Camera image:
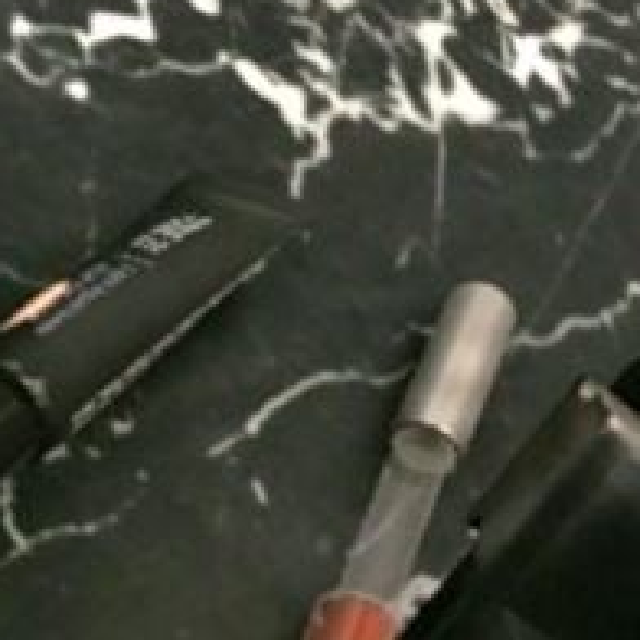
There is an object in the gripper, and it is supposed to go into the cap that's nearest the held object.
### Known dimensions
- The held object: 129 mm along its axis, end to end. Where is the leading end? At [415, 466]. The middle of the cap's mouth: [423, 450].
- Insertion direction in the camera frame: [0.33, -0.78, 0.53]
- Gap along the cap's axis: 2.2 mm
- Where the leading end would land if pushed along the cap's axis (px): [419, 458]
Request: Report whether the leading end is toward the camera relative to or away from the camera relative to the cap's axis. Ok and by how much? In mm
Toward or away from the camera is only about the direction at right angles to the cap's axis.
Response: Away, 2.5 mm
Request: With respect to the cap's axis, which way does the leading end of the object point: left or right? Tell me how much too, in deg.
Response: Left, 1°
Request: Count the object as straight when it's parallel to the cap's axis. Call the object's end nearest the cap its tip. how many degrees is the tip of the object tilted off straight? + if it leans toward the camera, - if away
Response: -3°
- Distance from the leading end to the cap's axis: 2.5 mm
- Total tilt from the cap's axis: 3°
